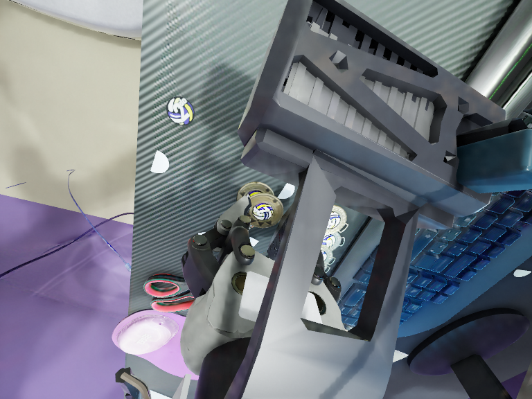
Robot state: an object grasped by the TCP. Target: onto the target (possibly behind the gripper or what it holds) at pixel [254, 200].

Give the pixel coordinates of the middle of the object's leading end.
[261, 211]
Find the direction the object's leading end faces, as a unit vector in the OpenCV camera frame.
[-0.02, -0.53, 0.85]
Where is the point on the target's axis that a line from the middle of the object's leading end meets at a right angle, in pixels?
[253, 211]
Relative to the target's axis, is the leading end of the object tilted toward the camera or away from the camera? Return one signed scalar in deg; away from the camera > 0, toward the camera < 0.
+0.1
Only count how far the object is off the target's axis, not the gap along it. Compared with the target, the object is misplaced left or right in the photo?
Right
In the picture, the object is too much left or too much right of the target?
Too much right
